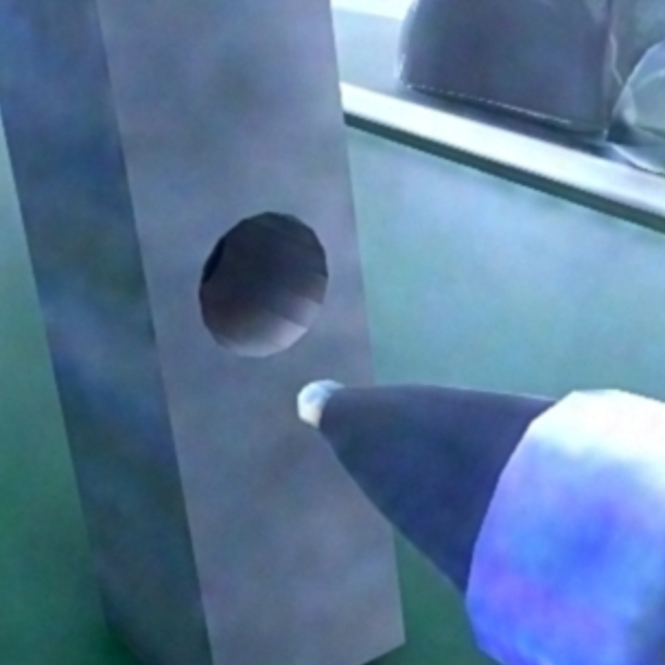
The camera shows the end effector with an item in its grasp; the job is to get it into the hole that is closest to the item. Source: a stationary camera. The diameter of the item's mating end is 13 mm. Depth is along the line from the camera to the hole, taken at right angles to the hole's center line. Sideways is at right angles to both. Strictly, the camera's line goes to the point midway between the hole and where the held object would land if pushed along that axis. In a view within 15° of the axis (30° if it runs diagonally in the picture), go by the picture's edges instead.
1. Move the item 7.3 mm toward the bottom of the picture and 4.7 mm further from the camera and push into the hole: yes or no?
No. That move goes the wrong way. Move the item 7.3 mm toward the top of the picture and 4.7 mm further from the camera. Then push it straight in.
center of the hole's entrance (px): (265, 285)
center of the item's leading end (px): (309, 399)
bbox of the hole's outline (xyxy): [198, 211, 328, 357]
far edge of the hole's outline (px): (318, 314)
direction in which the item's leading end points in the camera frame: [-0.61, -0.23, 0.76]
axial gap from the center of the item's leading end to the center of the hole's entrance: 20.3 mm
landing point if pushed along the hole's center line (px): (193, 335)
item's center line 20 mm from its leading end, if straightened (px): (455, 480)
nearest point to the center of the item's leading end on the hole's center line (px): (386, 342)
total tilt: 2.1°
